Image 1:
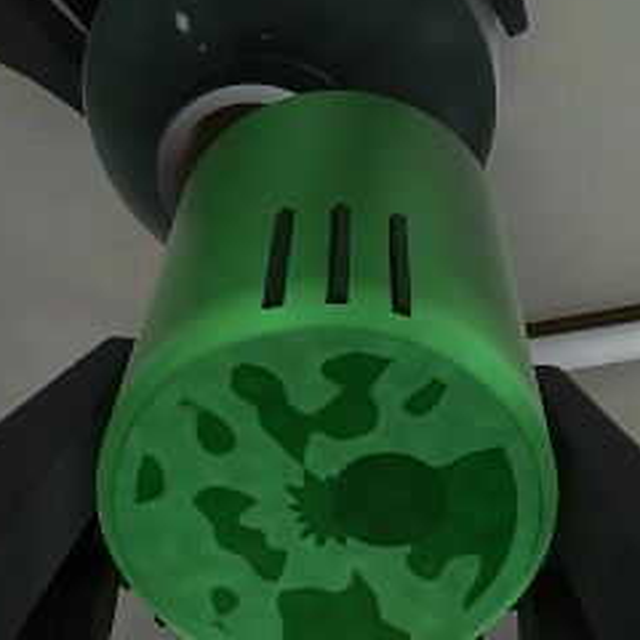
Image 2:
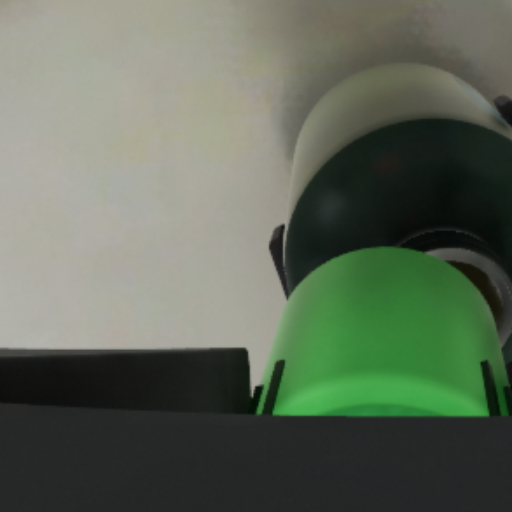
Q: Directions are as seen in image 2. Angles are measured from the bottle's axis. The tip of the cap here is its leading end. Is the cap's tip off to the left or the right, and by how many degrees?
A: The right, 5°

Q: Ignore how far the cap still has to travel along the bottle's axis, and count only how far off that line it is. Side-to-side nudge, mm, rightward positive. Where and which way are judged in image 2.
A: 11.4 mm

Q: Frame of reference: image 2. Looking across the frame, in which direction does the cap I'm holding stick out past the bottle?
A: To the left.
